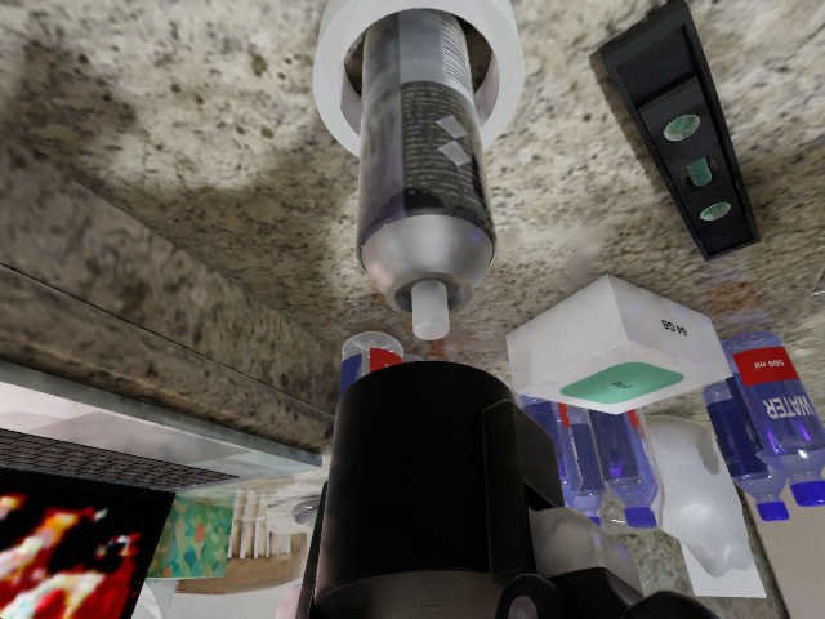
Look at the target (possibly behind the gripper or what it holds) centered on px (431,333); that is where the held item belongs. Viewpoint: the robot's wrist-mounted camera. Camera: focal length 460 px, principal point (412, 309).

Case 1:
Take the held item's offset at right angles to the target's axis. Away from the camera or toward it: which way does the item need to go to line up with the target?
away
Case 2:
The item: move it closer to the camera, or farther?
Farther
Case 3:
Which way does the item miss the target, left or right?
left
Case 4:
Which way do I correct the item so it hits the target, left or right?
right
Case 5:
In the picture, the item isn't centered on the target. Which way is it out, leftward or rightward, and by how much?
Leftward, 3 mm
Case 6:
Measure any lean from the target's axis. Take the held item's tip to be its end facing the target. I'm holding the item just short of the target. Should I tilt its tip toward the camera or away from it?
Toward the camera.
